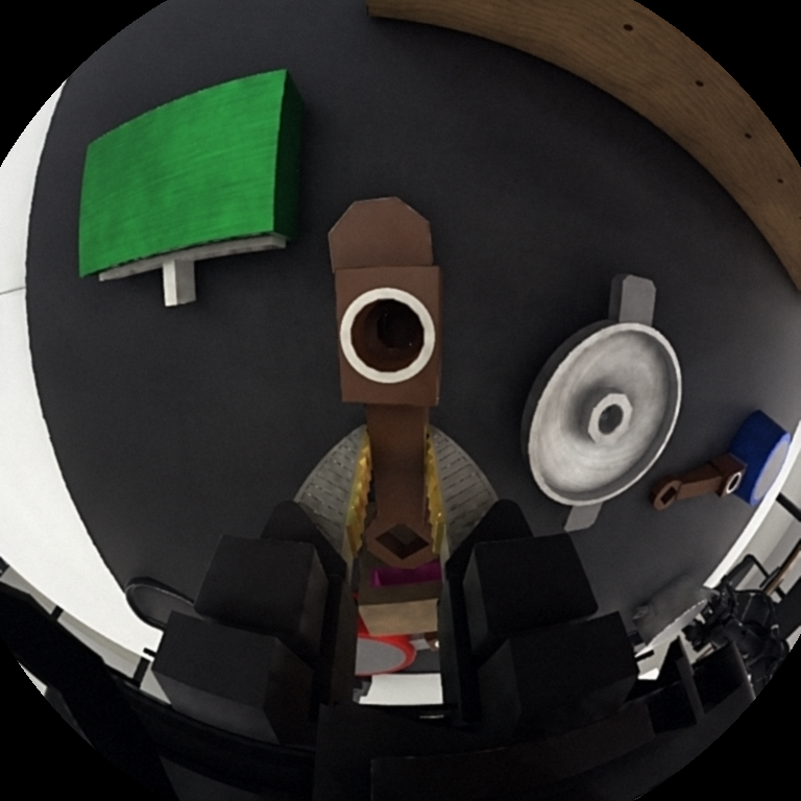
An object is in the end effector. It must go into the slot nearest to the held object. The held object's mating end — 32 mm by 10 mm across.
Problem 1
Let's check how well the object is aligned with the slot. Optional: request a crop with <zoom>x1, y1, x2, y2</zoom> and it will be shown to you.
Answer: <zoom>240, 370, 600, 730</zoom>
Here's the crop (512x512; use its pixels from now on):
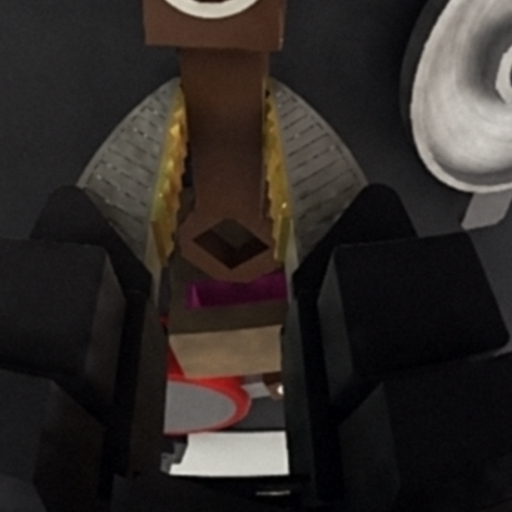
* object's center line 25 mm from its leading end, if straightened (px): [222, 219]
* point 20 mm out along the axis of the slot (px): [232, 254]
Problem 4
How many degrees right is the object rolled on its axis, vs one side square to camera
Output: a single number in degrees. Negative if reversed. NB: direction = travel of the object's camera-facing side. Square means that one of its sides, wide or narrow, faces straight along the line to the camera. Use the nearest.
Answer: -9
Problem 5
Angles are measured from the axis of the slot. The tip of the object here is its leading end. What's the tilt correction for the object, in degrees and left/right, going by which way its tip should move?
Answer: 7° right
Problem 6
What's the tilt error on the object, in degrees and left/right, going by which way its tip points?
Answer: 7° left
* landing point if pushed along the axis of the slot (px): [237, 291]
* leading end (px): [233, 270]
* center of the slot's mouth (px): [239, 290]
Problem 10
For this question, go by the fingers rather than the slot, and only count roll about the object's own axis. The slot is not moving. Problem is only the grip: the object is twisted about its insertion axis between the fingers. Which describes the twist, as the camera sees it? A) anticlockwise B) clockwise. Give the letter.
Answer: B
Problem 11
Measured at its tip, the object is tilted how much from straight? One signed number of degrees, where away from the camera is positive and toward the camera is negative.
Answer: -2°
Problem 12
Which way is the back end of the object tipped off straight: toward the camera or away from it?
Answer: The back end is tipped away from the camera.
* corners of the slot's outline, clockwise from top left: [193, 283], [284, 272], [288, 296], [192, 307]
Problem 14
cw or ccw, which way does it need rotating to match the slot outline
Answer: ccw
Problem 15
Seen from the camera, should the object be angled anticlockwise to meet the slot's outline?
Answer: Yes
